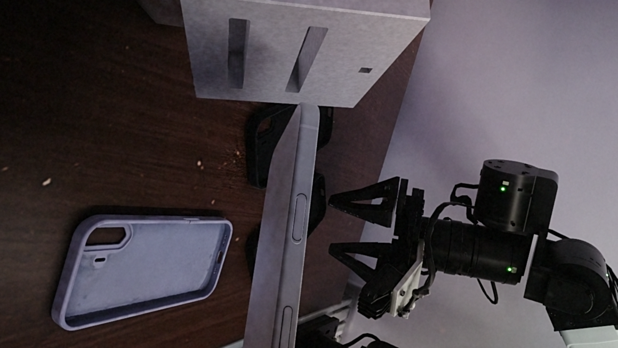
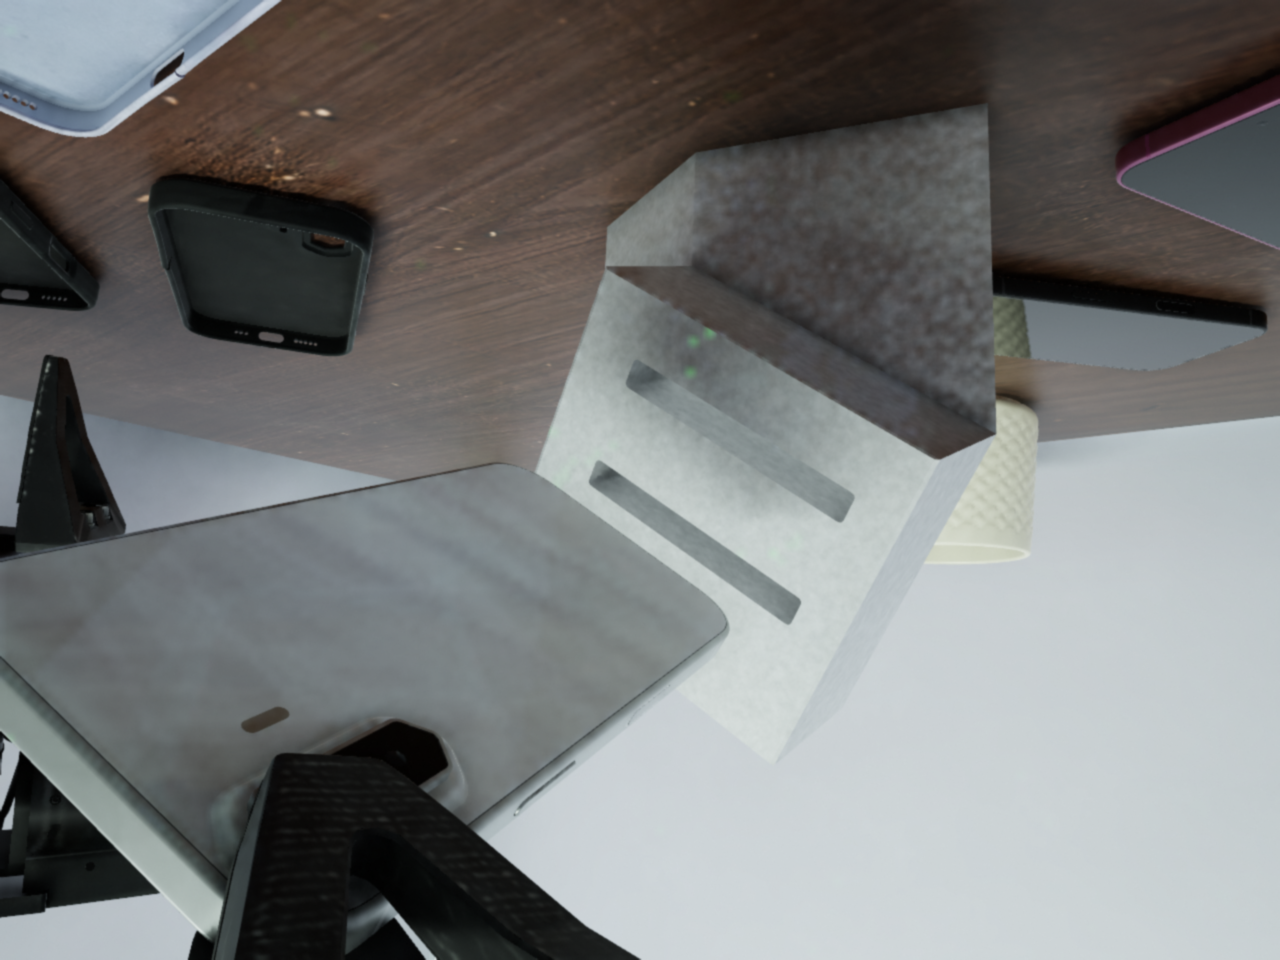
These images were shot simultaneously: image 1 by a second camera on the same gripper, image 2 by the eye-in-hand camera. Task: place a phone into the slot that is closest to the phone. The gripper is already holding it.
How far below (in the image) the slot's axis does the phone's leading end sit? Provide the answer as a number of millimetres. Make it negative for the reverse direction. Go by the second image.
-4.5

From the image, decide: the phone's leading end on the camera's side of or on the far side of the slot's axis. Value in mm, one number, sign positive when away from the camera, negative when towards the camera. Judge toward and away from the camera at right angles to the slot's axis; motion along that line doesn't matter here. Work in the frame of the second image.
-2.4

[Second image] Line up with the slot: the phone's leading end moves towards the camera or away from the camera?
away

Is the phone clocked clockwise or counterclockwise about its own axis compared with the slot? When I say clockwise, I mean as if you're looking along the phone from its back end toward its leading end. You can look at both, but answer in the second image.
clockwise

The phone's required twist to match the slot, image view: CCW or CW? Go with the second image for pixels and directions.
CCW

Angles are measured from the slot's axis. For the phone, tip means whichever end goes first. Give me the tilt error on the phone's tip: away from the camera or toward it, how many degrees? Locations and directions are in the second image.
Away from the camera, 12°

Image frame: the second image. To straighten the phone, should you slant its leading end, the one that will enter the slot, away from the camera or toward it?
toward
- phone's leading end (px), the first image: (293, 128)
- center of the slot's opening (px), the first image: (303, 65)
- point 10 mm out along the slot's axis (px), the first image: (303, 84)
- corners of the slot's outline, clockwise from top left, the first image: (308, 25), (329, 27), (298, 93), (284, 92)
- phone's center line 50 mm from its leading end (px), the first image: (279, 229)
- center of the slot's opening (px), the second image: (688, 538)
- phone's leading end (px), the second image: (618, 547)
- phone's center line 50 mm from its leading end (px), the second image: (514, 592)
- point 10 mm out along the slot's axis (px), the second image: (668, 546)
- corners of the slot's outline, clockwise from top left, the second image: (597, 458), (802, 600), (789, 626), (587, 483)
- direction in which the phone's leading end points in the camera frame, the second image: [0.41, -0.12, 0.91]
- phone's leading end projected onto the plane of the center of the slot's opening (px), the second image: (689, 520)
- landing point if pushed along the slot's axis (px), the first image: (293, 66)
